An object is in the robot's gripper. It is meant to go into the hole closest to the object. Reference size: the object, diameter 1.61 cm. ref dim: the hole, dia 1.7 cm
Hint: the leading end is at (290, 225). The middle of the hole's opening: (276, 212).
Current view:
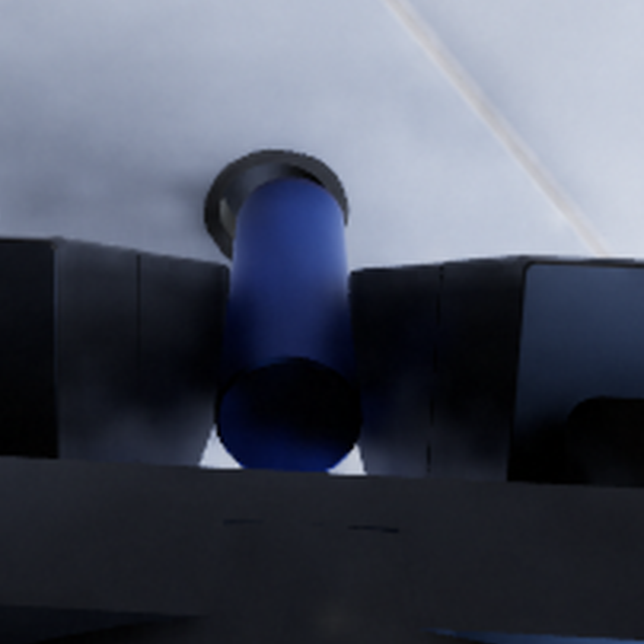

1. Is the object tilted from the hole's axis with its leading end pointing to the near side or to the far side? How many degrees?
6° to the far side
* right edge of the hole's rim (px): (333, 212)
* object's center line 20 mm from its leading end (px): (289, 290)
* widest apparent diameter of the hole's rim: 113 px
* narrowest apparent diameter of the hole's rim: 96 px
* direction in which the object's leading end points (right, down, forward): [0.04, -0.35, 0.93]
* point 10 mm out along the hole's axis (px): (276, 248)
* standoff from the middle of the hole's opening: 2.6 mm
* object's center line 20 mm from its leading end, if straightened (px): (291, 304)
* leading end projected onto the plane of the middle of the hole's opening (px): (290, 216)
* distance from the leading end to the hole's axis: 2.1 mm
